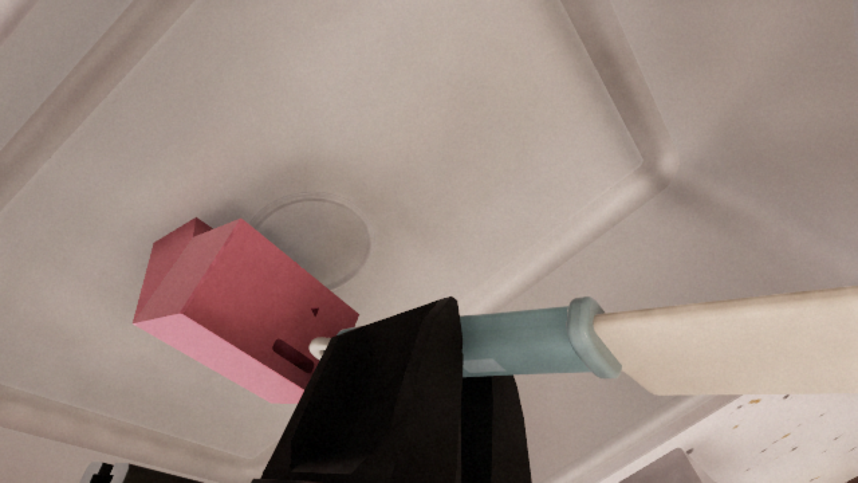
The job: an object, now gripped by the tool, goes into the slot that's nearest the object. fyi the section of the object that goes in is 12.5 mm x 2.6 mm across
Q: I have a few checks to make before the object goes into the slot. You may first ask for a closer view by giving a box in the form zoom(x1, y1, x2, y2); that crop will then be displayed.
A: zoom(250, 280, 390, 420)
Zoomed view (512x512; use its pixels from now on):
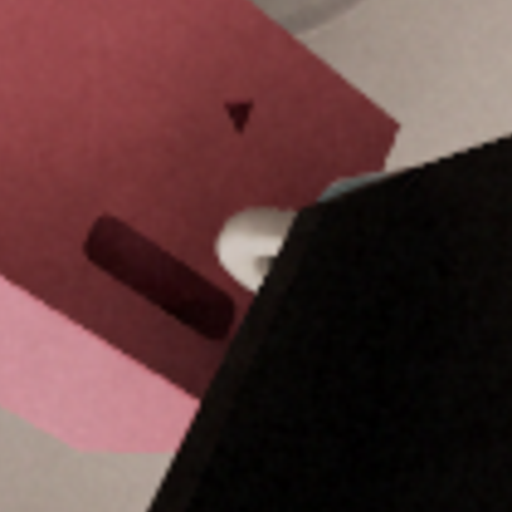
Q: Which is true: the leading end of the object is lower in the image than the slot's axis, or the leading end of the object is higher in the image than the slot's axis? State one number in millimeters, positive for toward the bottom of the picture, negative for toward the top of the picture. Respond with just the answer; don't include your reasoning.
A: 0.0
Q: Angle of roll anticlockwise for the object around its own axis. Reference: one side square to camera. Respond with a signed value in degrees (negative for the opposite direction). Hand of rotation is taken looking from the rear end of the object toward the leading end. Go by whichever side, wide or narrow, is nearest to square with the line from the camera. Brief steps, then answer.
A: Across its leading end, its midline runs from [241, 289] to [256, 254]
Square to the camera, that would run from [249, 291] to [248, 251]
So it's rolled about 31° clockwise
Final answer: -31
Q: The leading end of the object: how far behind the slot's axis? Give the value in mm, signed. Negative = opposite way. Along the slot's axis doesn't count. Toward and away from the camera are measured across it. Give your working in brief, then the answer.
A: Leading end at [249, 271], slot at [162, 279]
Gap along the axis ≈ 4.2 mm
Pushed straight in, it lands at [210, 274]
Its miss has a component of 47.6 px away from the viewer
Scale that way ≈ 12.02 px/mm
Offset = 47.6 / 12.02 = 4.0 mm
Final answer: 4.0
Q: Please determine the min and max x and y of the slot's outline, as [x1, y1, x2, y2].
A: [84, 215, 236, 340]
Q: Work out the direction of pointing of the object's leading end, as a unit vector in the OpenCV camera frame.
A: [-0.78, 0.18, 0.60]
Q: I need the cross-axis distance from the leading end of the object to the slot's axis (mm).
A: 4.0 mm
